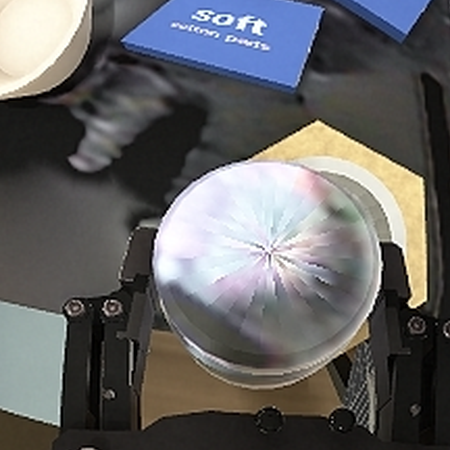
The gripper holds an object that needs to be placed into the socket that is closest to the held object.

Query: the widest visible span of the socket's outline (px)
147
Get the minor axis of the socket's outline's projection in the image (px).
143
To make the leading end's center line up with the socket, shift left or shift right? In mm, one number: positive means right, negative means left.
23.7
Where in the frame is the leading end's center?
(260, 304)
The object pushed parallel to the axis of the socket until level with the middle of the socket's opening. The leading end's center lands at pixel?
(263, 292)
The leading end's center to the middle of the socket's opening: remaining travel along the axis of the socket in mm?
Hard to tell when looking along the axis: probably 23 to 45 mm. A look from the side would help.
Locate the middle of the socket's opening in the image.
(319, 243)
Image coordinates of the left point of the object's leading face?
(173, 299)
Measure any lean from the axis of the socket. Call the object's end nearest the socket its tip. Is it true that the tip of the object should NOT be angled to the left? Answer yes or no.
yes
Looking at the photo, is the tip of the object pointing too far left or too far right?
It's pointing too far left.
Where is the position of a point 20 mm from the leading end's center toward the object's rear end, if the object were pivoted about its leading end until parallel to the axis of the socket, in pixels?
(258, 312)
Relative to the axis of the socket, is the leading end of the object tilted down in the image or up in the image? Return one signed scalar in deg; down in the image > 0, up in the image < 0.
24
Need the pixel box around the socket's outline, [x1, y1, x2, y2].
[245, 171, 391, 315]
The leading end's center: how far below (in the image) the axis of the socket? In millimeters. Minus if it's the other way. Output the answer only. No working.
20.9
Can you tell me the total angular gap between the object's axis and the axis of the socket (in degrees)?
24
